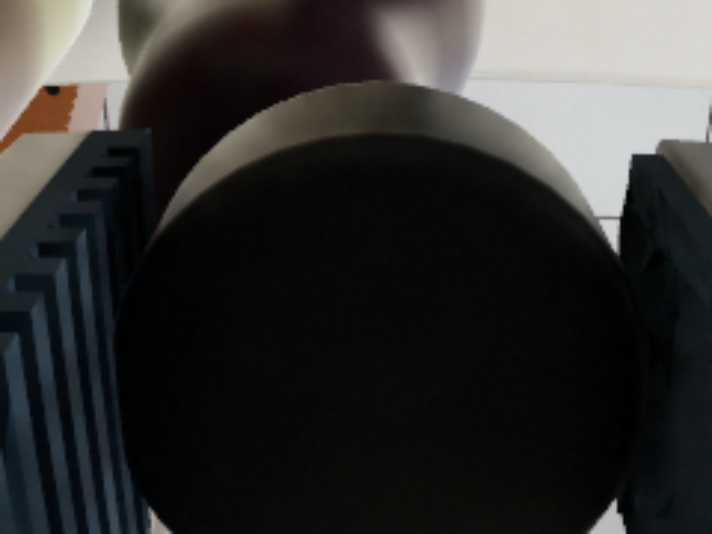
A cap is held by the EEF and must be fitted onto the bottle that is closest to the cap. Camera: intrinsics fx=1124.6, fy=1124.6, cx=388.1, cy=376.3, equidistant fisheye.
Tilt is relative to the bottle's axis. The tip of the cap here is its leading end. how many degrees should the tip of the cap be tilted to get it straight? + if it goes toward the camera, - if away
+8°
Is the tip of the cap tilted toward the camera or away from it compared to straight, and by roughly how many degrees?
Away from the camera, 8°
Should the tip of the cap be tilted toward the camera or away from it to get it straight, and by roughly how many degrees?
Toward the camera, 8°
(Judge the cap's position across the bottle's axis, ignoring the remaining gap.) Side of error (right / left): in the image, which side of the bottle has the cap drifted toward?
Right
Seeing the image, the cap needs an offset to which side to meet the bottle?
The left
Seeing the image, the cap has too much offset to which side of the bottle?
The right
